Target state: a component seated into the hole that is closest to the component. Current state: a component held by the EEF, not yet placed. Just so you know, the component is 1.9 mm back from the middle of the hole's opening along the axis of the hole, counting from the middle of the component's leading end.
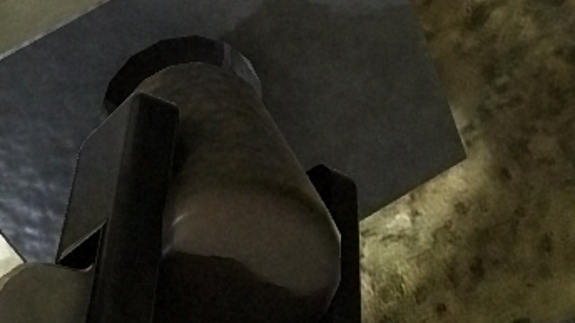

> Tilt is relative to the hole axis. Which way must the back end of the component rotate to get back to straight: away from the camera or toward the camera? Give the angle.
Away from the camera, 3°
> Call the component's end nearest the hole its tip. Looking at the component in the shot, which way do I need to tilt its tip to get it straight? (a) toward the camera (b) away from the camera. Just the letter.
a
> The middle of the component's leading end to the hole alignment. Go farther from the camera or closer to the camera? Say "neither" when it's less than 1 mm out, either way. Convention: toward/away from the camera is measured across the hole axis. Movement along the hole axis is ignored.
closer
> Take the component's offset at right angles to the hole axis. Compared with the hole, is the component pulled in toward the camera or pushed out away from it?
Pushed out
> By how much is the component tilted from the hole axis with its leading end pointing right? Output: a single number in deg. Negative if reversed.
2
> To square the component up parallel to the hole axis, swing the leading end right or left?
left
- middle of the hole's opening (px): (184, 112)
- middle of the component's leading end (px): (188, 125)
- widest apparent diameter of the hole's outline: 167 px
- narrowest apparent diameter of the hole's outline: 142 px
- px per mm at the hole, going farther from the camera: 4.4
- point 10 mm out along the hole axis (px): (195, 137)
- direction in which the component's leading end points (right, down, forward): [-0.24, -0.34, 0.91]
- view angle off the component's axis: 29°
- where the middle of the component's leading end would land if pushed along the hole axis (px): (186, 120)
